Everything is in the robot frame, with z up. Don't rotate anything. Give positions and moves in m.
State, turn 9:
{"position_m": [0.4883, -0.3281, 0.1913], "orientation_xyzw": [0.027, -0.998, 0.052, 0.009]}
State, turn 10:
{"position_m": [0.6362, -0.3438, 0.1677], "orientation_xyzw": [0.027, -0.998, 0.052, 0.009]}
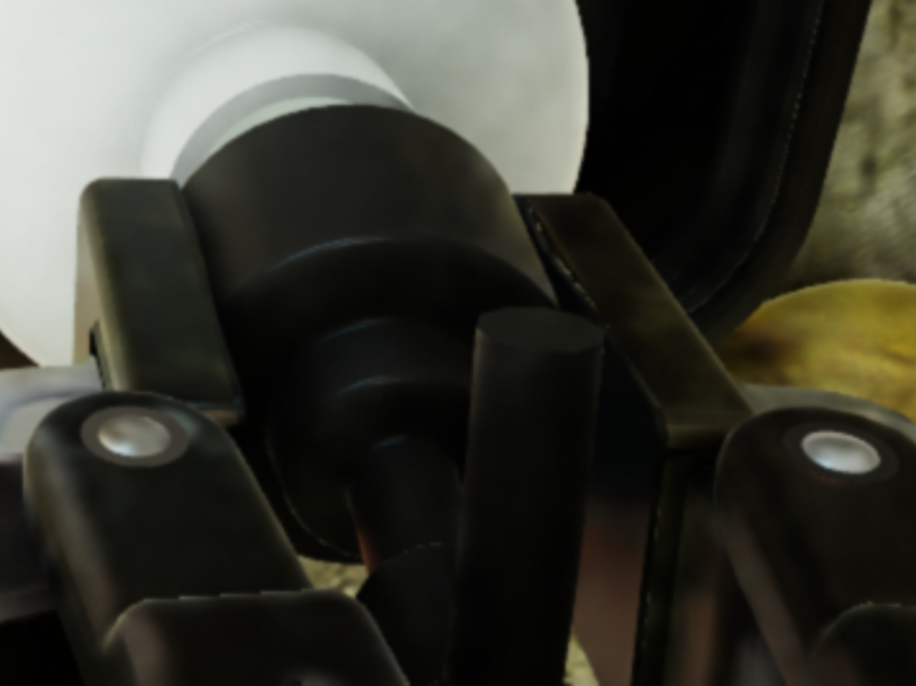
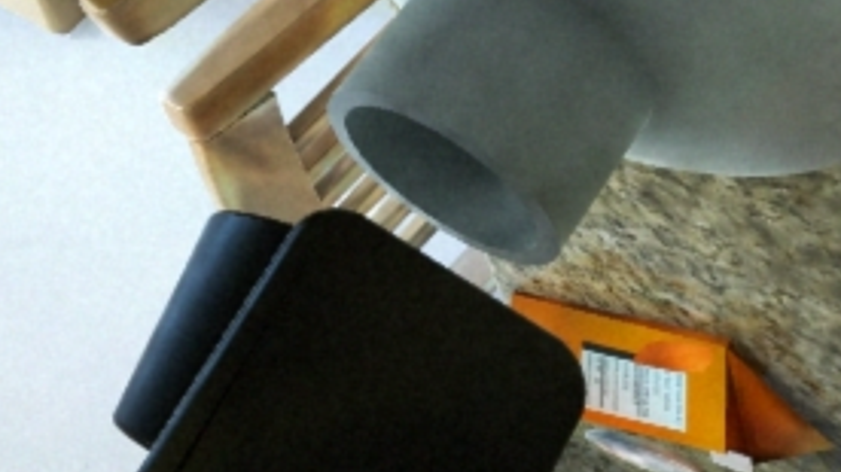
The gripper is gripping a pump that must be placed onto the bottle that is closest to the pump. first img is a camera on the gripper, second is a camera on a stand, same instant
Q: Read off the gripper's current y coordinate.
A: -0.3438 m

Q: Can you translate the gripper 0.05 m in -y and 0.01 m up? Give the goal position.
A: [0.6362, -0.3938, 0.1777]
